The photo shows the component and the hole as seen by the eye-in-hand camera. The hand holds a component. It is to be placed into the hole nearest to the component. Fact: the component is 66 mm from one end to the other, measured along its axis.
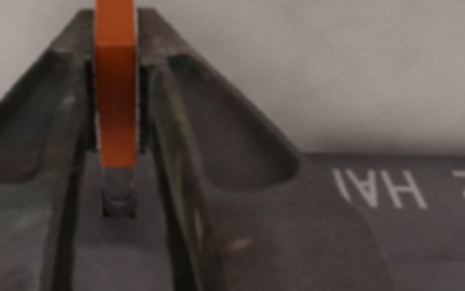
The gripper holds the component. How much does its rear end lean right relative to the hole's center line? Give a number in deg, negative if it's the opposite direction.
-1
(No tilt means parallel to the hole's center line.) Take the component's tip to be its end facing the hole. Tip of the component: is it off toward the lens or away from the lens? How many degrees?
Away from the lens, 8°
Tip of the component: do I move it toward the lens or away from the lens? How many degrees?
Toward the lens, 8°
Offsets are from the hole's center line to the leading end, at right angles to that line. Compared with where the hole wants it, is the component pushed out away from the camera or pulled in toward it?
Pulled in
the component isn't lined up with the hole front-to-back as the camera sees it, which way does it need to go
back, away from the camera
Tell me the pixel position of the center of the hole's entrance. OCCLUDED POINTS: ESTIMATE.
[118, 203]
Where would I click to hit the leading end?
[119, 205]
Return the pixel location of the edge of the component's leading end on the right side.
[135, 206]
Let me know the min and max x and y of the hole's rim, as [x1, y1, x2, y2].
[100, 190, 136, 218]
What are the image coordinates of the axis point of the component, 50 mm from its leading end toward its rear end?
[116, 68]
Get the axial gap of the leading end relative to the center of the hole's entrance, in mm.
3.7 mm
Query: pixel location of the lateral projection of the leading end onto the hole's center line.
[118, 193]
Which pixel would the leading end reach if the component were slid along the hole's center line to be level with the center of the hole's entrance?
[119, 216]
